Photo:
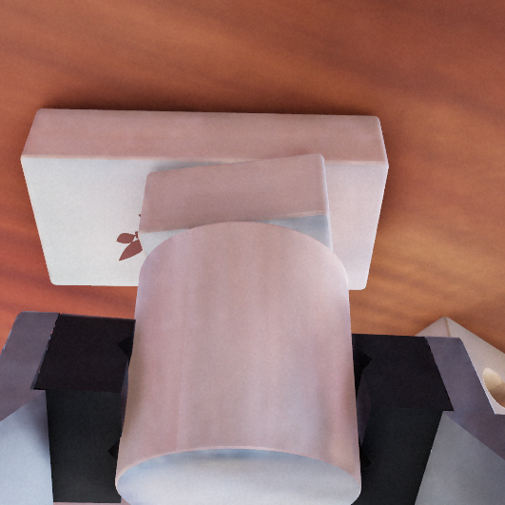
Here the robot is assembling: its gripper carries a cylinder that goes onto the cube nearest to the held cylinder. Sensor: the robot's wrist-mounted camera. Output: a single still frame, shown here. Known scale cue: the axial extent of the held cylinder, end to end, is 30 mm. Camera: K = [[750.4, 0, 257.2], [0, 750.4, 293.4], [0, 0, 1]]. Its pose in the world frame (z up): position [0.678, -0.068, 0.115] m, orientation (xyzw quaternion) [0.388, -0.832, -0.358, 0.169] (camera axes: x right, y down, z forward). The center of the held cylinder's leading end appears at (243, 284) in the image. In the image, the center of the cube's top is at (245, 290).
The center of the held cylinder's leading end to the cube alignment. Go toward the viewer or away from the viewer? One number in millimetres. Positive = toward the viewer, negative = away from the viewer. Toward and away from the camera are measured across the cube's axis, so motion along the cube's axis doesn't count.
-13.9
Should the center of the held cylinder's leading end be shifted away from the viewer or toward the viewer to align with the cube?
away
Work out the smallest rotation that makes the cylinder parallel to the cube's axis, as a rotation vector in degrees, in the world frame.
[7, 7, 0]
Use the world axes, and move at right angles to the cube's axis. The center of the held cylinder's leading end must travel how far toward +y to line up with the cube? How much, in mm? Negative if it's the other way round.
8.9
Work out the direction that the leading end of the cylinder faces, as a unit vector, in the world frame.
[0.13, -0.12, -0.98]
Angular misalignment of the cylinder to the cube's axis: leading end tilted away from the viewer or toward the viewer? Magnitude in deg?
toward, 10.3 degrees
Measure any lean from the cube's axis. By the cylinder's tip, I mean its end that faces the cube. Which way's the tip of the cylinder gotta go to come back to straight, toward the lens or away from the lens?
Away
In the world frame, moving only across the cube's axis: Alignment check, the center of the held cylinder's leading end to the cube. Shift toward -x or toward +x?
-x
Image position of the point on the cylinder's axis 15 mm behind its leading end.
(241, 381)
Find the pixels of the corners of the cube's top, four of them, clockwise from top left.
(134, 232), (330, 211), (341, 339), (176, 354)
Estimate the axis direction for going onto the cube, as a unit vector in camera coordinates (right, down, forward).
[0.00, -0.73, 0.69]
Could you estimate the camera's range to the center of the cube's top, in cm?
12.4 cm
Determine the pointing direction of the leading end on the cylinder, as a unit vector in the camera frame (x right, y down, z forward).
[0.01, -0.84, 0.55]
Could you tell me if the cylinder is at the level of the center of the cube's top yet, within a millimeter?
no
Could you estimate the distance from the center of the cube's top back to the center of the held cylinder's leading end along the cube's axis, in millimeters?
12.2 mm
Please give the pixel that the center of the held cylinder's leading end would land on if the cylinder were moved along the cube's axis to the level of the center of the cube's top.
(244, 226)
